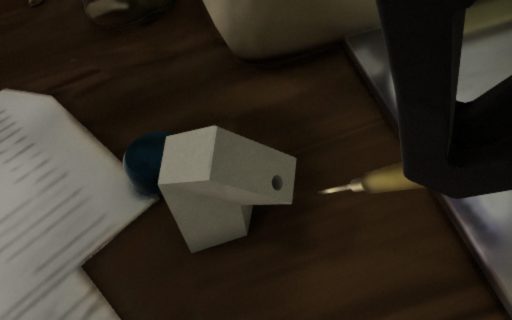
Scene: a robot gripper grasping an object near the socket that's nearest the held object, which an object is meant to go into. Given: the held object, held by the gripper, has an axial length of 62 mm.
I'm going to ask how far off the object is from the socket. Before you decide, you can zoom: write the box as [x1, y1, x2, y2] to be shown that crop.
[240, 100, 430, 290]
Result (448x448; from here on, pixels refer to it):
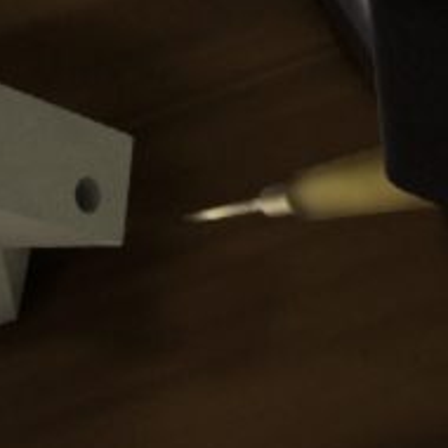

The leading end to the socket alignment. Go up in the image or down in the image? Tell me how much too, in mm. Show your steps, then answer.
Leading end at [182, 220], socket at [87, 195]
Gap along the axis ≈ 13.2 mm
Pushed straight in, it lands at [112, 222]
Its miss has a component of 28.6 px down in the image
Scale that way ≈ 6.62 px/mm
Offset = 28.6 / 6.62 = 4.3 mm
Answer: Up, 4.3 mm

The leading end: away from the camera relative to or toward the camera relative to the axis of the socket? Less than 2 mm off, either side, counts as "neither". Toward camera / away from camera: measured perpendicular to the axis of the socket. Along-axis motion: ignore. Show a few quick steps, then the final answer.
Leading end at [182, 220], socket at [87, 195]
Gap along the axis ≈ 13.2 mm
Pushed straight in, it lands at [112, 222]
Its miss has a component of 23.4 px away from the camera
Scale that way ≈ 4.39 px/mm
Offset = 23.4 / 4.39 = 5.3 mm
Answer: Away

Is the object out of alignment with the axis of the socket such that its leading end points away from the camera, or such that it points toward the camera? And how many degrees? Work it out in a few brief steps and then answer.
If it were straight, the object would be seen about 53° from end-on
It's seen about 44° from end-on
Its rear end leans 53 - 44 = 9° toward the camera, so its leading end points away from the camera
Answer: Away, 9°

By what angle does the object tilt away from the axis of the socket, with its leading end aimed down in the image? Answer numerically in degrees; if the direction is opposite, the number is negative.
7
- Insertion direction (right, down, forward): [-0.70, 0.09, 0.71]
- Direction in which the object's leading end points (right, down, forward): [-0.57, 0.20, 0.79]
